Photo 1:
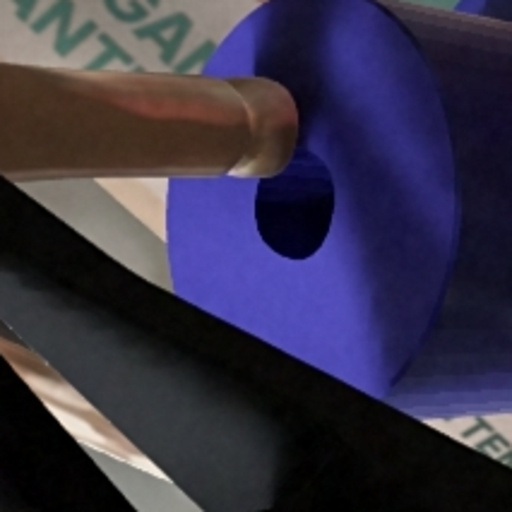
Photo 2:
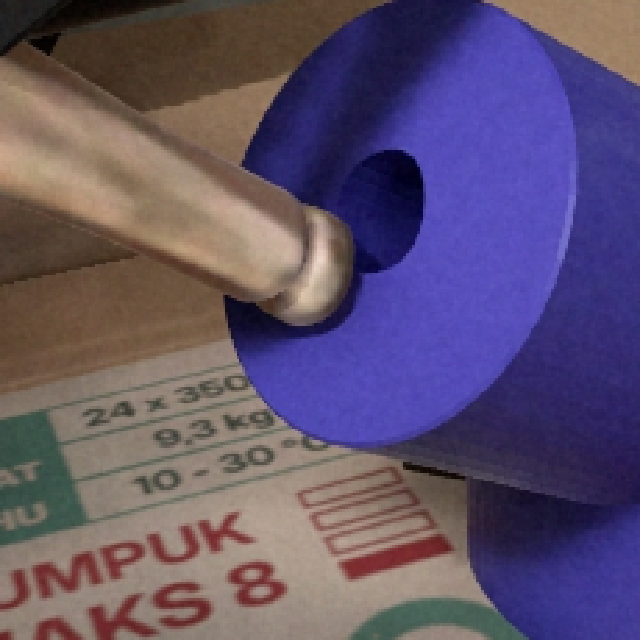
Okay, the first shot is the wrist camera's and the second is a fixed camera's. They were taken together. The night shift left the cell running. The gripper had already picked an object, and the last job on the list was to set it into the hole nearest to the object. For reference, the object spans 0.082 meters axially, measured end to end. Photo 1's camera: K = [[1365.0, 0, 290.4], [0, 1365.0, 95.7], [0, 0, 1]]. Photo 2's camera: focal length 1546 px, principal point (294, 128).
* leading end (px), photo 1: (262, 127)
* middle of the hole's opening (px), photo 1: (293, 202)
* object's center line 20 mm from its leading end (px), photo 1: (149, 125)
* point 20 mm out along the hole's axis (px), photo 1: (174, 194)
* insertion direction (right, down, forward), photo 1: [0.75, 0.10, 0.65]
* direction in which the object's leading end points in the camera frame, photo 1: [0.71, 0.03, 0.70]
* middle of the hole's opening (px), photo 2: (379, 211)
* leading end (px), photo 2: (315, 271)
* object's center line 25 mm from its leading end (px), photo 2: (180, 205)
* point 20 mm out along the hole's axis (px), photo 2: (268, 168)
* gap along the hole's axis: 2.2 mm
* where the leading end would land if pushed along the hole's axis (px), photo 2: (327, 275)
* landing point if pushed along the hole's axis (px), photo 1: (275, 128)
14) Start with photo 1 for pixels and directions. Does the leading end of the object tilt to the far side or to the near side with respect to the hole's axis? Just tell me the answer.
far side
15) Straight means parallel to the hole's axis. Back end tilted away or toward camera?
toward
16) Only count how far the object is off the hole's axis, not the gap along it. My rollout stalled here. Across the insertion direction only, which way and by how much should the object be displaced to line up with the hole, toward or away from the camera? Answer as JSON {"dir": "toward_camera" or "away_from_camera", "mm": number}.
{"dir": "toward_camera", "mm": 5.3}
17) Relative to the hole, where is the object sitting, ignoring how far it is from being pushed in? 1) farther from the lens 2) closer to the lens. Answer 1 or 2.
1
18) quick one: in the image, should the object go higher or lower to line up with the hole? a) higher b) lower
b
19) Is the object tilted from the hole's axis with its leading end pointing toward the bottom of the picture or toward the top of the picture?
up
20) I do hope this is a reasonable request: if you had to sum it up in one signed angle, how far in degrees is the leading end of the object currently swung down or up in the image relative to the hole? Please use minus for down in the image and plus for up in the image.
+4.1°
